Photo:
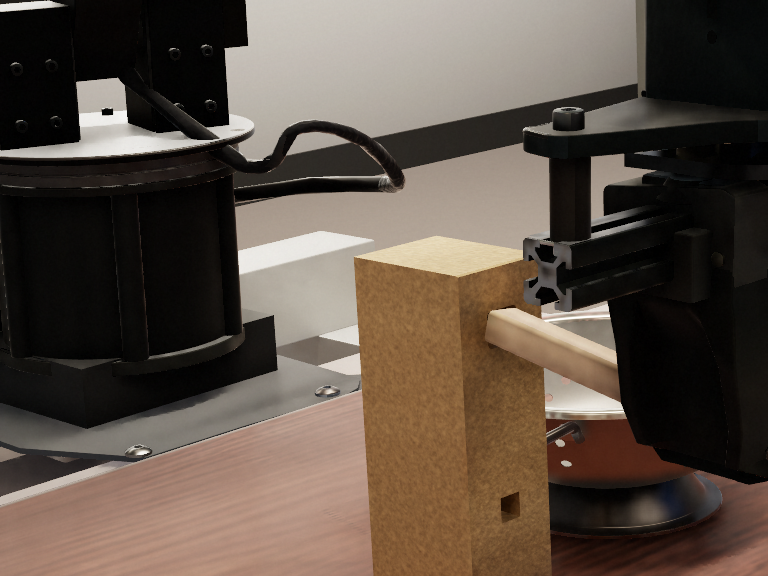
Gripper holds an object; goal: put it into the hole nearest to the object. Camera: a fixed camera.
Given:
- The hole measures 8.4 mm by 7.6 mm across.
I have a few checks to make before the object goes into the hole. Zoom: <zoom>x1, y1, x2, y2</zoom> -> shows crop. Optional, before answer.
<zoom>430, 200, 650, 420</zoom>
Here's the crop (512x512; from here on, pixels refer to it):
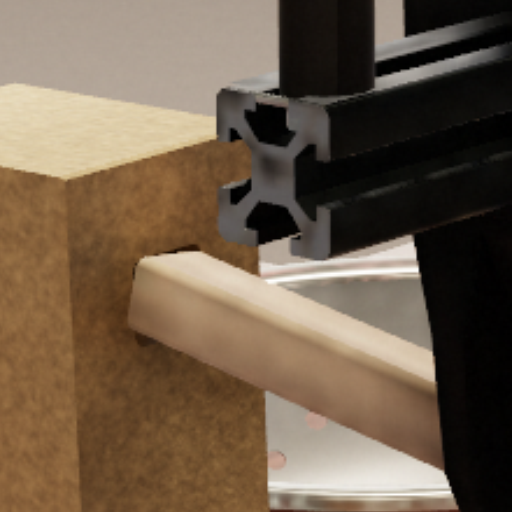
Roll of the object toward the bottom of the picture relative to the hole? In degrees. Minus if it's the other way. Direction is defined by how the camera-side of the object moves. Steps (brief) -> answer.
Across its leading end, its midline runs from (153, 324) to (164, 250)
Matched to the hole, that would run from (156, 323) to (161, 250)
So it's rolled about 7° toward the top of the picture
=> -7
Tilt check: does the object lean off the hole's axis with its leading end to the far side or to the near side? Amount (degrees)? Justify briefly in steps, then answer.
If it were straight, the object would be seen about 47° from end-on
It's seen about 50° from end-on
Its back end leans 50 - 47 = 3° to the far side, so its leading end points to the near side
=> 3 degrees to the near side
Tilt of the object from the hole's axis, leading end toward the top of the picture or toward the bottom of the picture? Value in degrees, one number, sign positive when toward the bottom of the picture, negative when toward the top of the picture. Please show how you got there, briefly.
Leading end at (158, 287)
30 mm back along its center line: (425, 401)
If it were straight, that would be at (430, 344)
The difference has a component of 57.1 px toward the bottom of the picture
At about 12.59 px/mm, that's 57.1 / 12.59 = 4.5 mm
Its back end leans asin(4.5 / 30) = 9° that way, so its leading end points toward the top of the picture
=> -9
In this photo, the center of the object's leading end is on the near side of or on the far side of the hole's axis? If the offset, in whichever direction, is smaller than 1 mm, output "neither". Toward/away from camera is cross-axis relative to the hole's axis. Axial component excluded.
Near side
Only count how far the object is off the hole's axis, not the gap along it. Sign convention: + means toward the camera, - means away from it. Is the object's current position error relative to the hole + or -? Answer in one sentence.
The error is +.
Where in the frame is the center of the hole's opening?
(168, 295)
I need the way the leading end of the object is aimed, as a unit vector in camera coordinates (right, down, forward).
[-0.67, -0.29, 0.69]
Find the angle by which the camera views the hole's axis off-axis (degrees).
47
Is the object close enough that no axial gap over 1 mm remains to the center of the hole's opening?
Yes
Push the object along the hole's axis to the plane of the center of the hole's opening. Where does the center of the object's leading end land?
(152, 286)
